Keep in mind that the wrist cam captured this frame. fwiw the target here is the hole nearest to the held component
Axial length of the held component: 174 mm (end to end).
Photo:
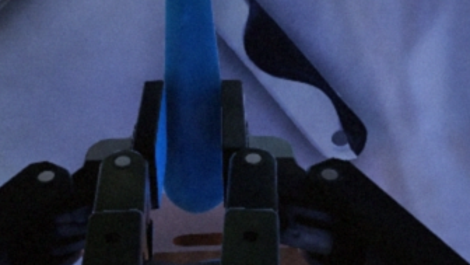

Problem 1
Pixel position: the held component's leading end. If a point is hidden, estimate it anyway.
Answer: (197, 213)
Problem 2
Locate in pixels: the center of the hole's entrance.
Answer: (208, 239)
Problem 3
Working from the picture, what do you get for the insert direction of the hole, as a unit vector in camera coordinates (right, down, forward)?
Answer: [0.06, 0.98, 0.17]
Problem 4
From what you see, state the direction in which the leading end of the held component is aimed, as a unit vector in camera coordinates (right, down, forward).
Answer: [0.04, 0.97, 0.24]
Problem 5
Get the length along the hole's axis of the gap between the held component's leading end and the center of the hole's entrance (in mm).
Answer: 9.2 mm
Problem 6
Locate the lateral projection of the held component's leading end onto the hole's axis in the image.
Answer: (206, 213)
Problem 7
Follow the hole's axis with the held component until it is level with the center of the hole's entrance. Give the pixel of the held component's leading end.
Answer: (199, 239)
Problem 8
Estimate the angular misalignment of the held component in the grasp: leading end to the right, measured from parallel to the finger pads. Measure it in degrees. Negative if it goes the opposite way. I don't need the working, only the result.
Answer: 2
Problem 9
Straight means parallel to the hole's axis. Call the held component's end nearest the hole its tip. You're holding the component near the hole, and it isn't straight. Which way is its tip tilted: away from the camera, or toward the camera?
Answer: away
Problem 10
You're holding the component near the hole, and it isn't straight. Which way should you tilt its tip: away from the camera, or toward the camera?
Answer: toward
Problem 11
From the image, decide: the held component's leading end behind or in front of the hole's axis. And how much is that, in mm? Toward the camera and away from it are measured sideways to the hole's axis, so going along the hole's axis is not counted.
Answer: Behind, 0.6 mm
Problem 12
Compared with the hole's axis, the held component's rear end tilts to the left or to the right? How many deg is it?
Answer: Right, 1 degree
